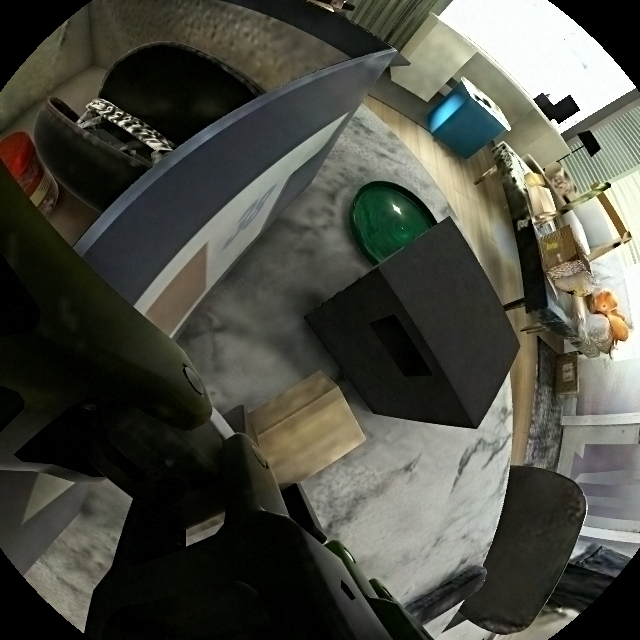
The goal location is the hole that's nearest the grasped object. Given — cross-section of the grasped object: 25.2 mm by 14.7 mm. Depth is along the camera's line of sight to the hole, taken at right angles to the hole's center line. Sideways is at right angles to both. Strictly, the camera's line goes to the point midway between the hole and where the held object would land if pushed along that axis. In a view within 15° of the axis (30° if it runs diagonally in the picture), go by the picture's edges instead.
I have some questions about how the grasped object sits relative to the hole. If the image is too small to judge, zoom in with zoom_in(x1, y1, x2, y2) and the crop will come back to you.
zoom_in(240, 230, 530, 520)
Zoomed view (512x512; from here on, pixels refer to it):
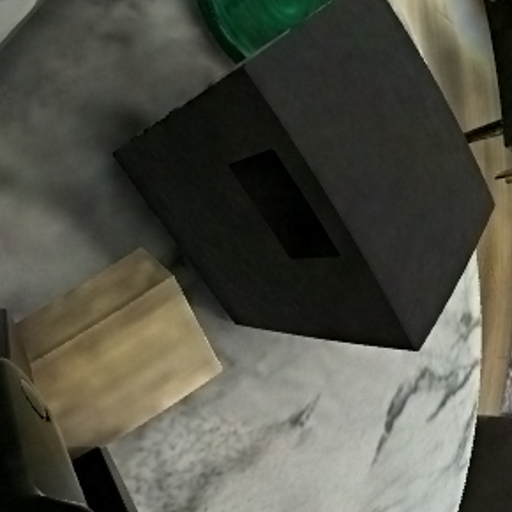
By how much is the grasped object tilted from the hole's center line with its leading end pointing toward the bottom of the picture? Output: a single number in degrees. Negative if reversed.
+9
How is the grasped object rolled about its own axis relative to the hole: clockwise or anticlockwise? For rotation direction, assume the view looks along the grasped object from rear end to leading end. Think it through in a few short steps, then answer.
Across its leading end, its midline runs from (156, 259) to (206, 352)
Matched to the hole, that would run from (149, 254) to (214, 360)
So it's rolled about 18° clockwise
Final answer: clockwise
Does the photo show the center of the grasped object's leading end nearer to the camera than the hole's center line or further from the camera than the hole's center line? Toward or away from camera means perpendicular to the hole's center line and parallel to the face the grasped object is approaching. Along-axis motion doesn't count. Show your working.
Leading end at (183, 309), hole at (283, 209)
Gap along the axis ≈ 32.6 mm
Pushed straight in, it lands at (287, 207)
Its miss has a component of 4.1 px nearer to the camera
Scale that way ≈ 2.51 px/mm
Offset = 4.1 / 2.51 = 1.6 mm
Final answer: nearer
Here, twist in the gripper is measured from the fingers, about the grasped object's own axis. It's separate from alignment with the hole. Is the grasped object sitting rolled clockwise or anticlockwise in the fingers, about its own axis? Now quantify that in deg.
clockwise, 11°
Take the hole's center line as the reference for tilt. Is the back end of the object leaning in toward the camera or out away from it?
away
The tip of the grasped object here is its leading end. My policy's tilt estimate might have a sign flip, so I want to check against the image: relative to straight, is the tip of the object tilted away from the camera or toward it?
The tip is tilted toward the camera.
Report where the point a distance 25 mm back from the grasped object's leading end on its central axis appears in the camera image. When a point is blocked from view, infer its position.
(70, 380)
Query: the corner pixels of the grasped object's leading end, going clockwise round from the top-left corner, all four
(141, 245), (173, 274), (224, 370), (190, 335)
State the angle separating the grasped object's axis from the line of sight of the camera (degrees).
82°
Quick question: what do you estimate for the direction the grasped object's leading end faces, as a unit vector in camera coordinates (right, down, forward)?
[0.84, -0.49, 0.24]
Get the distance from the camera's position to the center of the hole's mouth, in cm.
10.7 cm
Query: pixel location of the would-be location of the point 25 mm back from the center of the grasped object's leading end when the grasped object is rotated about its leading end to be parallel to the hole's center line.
(82, 398)
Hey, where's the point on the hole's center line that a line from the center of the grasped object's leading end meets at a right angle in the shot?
(180, 309)
